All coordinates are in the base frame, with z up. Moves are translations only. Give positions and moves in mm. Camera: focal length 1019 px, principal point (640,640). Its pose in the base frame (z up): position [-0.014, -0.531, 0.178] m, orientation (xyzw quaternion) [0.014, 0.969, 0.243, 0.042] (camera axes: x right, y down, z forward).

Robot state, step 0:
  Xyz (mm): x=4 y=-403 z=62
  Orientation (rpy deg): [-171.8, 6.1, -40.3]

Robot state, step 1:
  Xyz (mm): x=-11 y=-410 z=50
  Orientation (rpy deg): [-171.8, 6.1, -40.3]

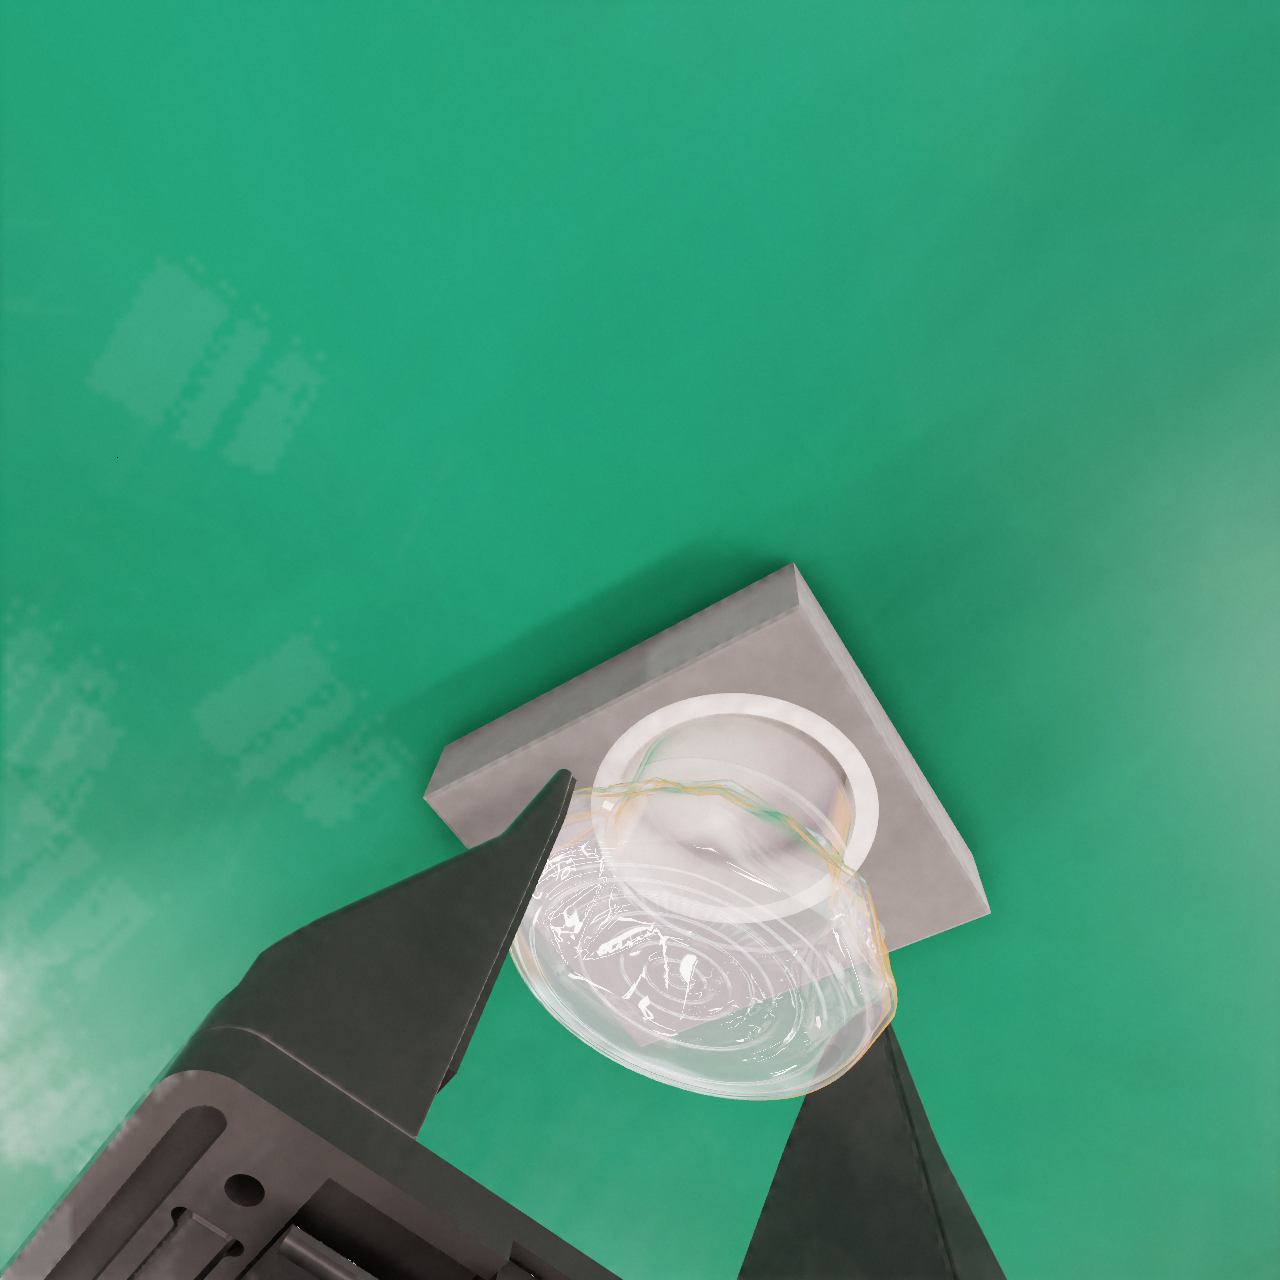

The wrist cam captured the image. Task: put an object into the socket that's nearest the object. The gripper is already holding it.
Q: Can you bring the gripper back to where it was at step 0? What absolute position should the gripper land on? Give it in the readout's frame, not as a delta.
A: x=4 y=-403 z=62

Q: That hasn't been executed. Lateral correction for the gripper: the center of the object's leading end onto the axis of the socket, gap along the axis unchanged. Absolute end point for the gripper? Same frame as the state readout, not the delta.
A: x=-9 y=-399 z=50
